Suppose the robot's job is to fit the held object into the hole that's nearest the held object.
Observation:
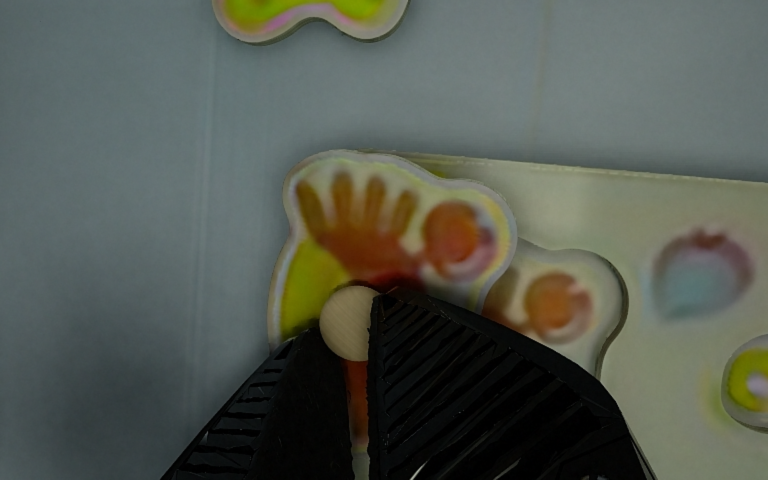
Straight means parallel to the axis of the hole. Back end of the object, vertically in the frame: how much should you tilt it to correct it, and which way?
5.1°, up
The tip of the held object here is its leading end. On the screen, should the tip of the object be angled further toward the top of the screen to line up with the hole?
No
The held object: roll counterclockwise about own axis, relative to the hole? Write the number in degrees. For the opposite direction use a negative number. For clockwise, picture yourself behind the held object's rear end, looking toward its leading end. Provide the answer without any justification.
-4.9
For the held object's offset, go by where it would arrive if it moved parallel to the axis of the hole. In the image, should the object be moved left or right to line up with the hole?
Right
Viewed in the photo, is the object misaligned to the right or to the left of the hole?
Left
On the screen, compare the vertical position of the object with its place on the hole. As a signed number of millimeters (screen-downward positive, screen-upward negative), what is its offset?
-16 mm
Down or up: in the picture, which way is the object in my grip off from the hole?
up
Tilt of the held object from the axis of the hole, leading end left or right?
right
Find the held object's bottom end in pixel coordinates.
(380, 312)
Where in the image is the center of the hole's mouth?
(499, 387)
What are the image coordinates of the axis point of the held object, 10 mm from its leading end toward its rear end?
(370, 328)
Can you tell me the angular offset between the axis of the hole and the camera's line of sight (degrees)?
18.4°
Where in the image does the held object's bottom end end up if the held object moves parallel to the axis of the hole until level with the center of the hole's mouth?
(383, 306)
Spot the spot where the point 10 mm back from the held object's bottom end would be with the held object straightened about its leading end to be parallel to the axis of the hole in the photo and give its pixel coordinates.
(373, 323)
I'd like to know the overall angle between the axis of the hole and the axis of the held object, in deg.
6.0°
